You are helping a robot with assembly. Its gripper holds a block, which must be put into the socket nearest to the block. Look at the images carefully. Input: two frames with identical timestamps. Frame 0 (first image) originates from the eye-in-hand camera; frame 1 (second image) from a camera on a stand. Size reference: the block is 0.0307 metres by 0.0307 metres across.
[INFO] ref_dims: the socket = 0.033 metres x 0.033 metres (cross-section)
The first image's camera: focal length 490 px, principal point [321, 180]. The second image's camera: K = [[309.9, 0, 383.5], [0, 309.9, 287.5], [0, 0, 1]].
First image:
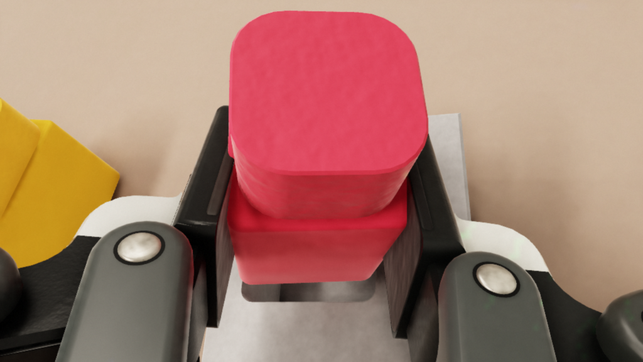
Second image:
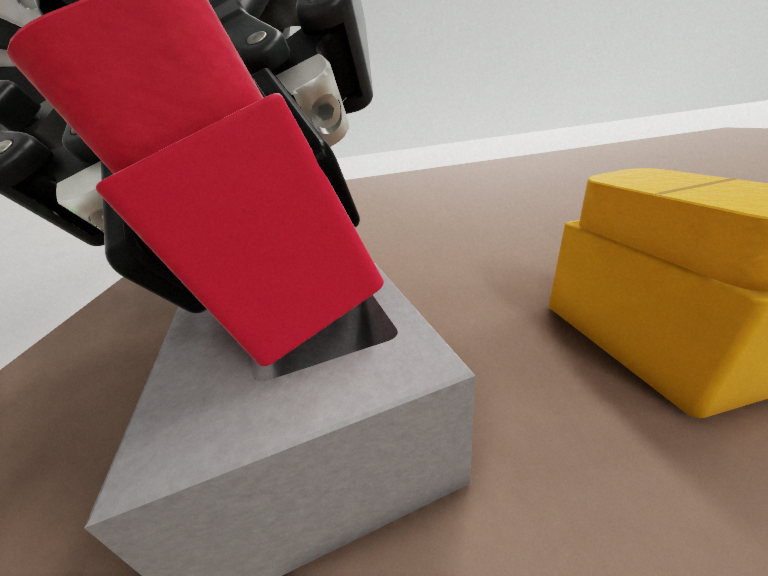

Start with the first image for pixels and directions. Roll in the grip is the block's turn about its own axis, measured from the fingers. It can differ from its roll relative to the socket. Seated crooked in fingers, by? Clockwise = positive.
-6.9°

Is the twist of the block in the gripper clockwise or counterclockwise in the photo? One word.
counterclockwise

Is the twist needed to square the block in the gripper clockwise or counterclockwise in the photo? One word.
clockwise

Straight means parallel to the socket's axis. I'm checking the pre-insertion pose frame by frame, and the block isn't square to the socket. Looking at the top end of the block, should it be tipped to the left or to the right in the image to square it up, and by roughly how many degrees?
To the left, about 18.0°

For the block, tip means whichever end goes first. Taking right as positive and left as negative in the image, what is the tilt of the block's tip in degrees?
-18.0°

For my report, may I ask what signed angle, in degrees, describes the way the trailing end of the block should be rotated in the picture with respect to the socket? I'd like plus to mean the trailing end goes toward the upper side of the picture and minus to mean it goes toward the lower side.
+4.0°

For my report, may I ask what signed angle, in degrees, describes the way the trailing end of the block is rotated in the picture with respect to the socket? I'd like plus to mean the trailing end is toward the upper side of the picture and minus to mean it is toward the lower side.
-4.0°

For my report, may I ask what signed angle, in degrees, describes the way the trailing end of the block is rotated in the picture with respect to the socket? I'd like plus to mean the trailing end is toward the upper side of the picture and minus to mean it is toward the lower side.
-4.0°

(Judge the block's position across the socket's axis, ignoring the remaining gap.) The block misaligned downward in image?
No

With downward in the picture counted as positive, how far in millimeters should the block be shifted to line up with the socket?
+1.5 mm

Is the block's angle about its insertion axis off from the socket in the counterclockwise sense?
Yes.

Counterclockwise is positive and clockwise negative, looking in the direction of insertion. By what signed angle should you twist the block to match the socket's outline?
-5.8°
